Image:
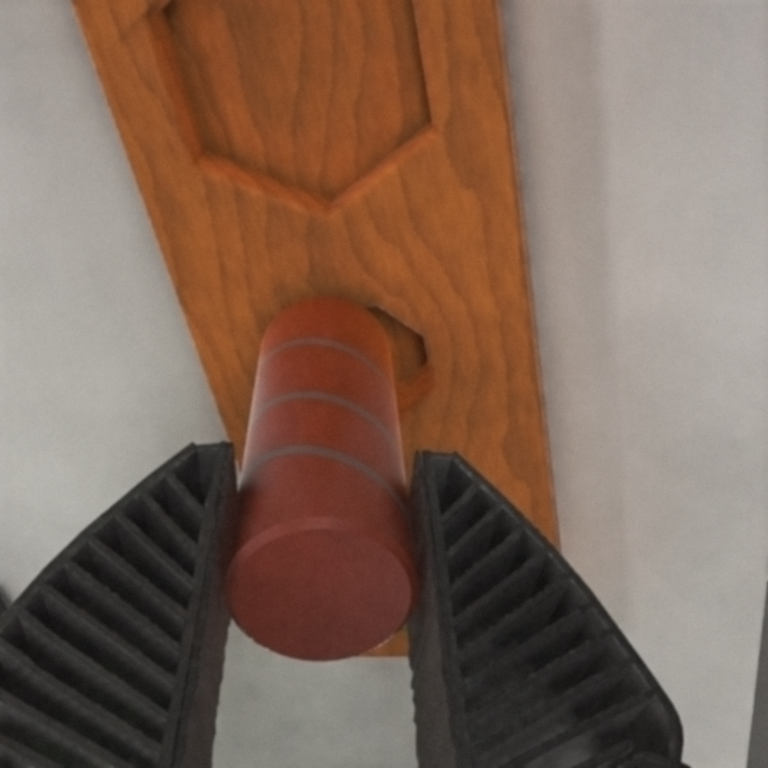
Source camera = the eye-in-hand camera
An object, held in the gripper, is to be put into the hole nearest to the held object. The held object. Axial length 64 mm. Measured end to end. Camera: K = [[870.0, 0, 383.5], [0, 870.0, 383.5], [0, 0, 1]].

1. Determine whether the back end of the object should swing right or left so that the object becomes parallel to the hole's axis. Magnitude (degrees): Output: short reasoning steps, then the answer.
Leading end at (325, 353)
50 mm back along its center line: (322, 525)
If it were straight, that would be at (254, 544)
The difference has a component of 58.7 px right
At about 7.25 px/mm, that's 58.7 / 7.25 = 8.1 mm
Its back end leans asin(8.1 / 50) = 9° that way, so its leading end points left
Answer: left, 9°
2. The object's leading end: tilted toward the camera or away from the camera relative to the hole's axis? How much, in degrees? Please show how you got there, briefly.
Leading end at (325, 353)
50 mm back along its center line: (322, 525)
If it were straight, that would be at (254, 544)
The difference has a component of 33.0 px toward the camera
At about 5.07 px/mm, that's 33.0 / 5.07 = 6.5 mm
Its back end leans asin(6.5 / 50) = 7° that way, so its leading end points away from the camera
Answer: away, 7°
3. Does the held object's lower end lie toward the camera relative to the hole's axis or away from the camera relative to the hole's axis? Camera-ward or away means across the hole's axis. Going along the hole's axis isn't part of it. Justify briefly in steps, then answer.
Leading end at (325, 353), hole at (362, 368)
Gap along the axis ≈ 4.4 mm
Pushed straight in, it lands at (330, 340)
Its miss has a component of 15.9 px toward the camera
Scale that way ≈ 4.3 px/mm
Offset = 15.9 / 4.3 = 3.7 mm
Answer: toward
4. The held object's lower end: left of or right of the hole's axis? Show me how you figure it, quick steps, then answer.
Leading end at (325, 353), hole at (362, 368)
Gap along the axis ≈ 4.4 mm
Pushed straight in, it lands at (330, 340)
Its miss has a component of 39.8 px left
Scale that way ≈ 5.22 px/mm
Offset = 39.8 / 5.22 = 7.6 mm
Answer: left
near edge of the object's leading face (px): (342, 296)
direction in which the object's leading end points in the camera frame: [-0.05, -0.50, 0.86]
